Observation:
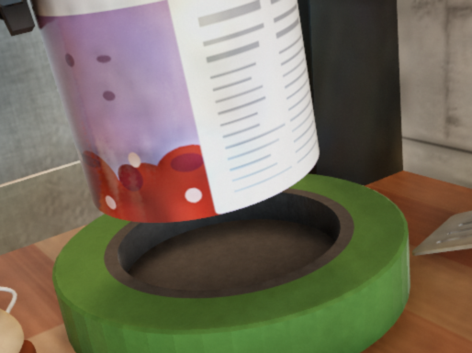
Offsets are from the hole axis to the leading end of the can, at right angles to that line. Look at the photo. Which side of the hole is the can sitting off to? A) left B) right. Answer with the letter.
A
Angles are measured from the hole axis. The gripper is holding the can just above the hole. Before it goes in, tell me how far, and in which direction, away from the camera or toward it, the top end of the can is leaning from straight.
3 degrees, toward the camera
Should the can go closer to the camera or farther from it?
Farther
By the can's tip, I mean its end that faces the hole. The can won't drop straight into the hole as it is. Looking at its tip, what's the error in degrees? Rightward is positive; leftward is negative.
+4°
